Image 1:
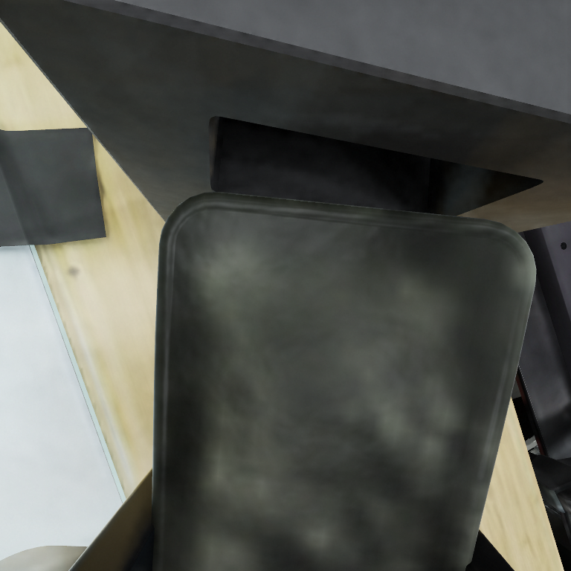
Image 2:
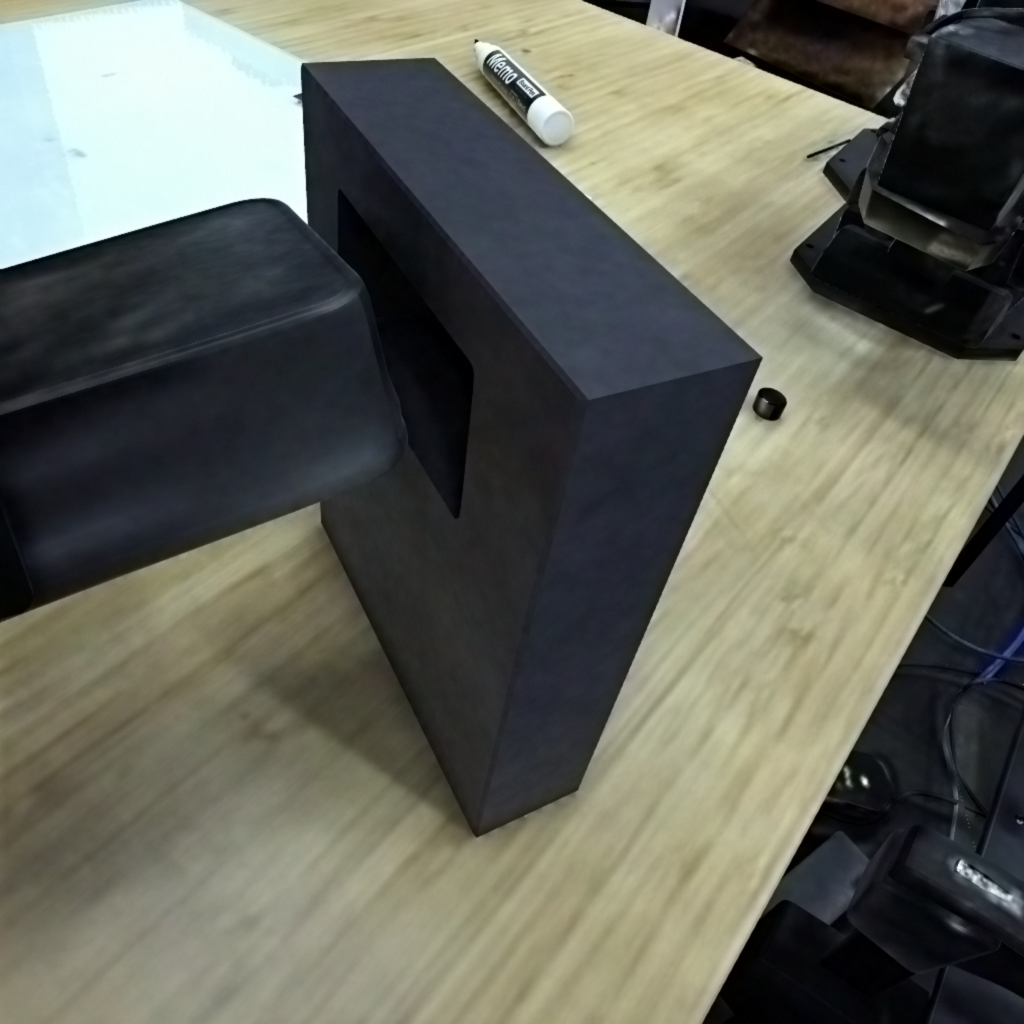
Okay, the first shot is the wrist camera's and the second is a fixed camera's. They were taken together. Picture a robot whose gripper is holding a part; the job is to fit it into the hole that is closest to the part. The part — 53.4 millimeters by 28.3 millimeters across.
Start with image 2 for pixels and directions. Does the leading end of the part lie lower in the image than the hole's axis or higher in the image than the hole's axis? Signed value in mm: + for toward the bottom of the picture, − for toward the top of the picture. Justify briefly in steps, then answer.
Leading end at (349, 316), hole at (395, 348)
Gap along the axis ≈ 6.4 mm
Pushed straight in, it lands at (385, 309)
Its miss has a component of 39.4 px toward the top of the picture
Scale that way ≈ 6.16 px/mm
Offset = 39.4 / 6.16 = 6.4 mm
So: -6.4

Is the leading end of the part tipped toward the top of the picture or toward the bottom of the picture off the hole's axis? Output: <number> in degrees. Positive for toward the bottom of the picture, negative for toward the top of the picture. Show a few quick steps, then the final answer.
Leading end at (349, 316)
50 mm back along its center line: (28, 422)
If it were straight, that would be at (5, 374)
The difference has a component of 51.6 px toward the bottom of the picture
At about 7.27 px/mm, that's 51.6 / 7.27 = 7.1 mm
Its back end leans asin(7.1 / 50) = 8° that way, so its leading end points toward the top of the picture
So: -8

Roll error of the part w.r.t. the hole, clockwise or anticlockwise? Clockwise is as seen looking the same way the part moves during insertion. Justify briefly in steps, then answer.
Across its leading end, its midline runs from (327, 233) to (367, 388)
Matched to the hole, that would run from (333, 240) to (361, 380)
So it's rolled about 12° anticlockwise
So: anticlockwise

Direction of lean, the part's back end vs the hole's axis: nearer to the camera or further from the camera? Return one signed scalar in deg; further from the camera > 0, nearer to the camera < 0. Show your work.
If it were straight, the part would be seen about 73° from end-on
It's seen about 78° from end-on
Its back end leans 78 - 73 = 5° further from the camera, so its leading end points nearer to the camera
So: +5
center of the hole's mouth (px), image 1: (354, 187)
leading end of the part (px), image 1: (338, 210)
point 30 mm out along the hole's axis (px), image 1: (341, 342)
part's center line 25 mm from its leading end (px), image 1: (322, 347)
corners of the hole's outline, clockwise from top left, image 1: (201, 112), (553, 182), (430, 225), (211, 191)
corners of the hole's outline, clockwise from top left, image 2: (335, 183), (478, 372), (458, 524), (338, 331)
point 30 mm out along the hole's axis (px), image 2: (212, 383)
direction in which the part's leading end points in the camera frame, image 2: [0.88, -0.38, 0.29]
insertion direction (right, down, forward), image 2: [0.87, -0.26, 0.41]
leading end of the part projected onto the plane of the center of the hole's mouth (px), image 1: (341, 174)

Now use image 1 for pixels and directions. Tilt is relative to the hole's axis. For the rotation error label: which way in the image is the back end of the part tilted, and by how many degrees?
Left, 2°
